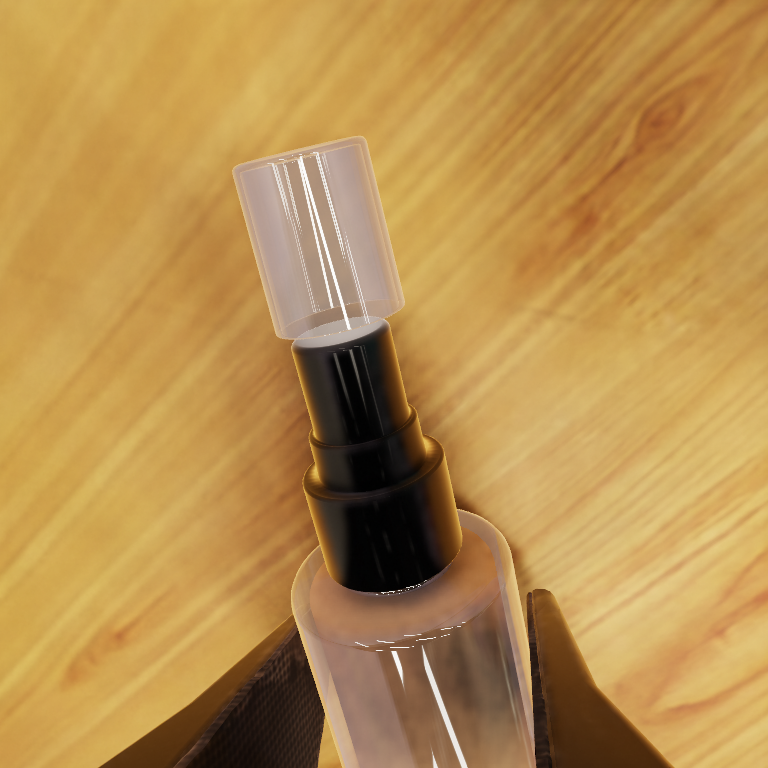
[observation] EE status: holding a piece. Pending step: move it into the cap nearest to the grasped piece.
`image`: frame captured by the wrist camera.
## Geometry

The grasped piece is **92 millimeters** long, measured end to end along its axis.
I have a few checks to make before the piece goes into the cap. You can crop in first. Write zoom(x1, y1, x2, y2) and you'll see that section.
zoom(110, 180, 560, 630)
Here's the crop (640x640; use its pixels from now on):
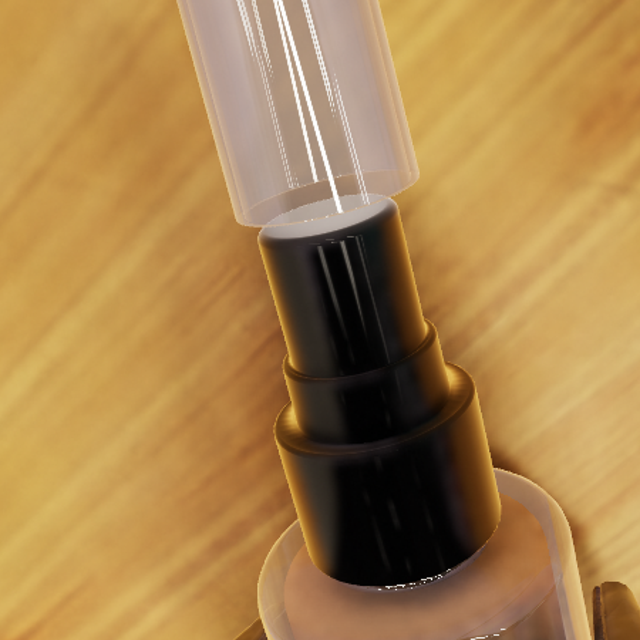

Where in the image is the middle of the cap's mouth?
(327, 196)

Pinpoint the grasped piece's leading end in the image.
(325, 215)

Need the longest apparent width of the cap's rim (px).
171 px

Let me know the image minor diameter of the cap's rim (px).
35 px

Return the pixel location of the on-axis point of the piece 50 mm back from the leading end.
(426, 613)

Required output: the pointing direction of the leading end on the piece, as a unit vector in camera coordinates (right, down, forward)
[-0.22, -0.92, -0.33]

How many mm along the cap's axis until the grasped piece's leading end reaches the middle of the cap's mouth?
1.4 mm

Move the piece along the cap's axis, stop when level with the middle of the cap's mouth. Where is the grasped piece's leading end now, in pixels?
(322, 201)

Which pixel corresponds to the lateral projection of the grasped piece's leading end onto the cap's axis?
(331, 209)

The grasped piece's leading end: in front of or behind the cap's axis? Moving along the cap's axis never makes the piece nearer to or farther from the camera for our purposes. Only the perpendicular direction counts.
In front

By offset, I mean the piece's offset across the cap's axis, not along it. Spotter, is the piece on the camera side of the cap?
Yes

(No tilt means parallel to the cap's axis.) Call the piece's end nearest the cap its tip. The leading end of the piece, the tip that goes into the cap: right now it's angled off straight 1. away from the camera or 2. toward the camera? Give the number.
2

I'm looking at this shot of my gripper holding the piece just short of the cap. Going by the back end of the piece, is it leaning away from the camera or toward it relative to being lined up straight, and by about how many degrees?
Away from the camera, 2°
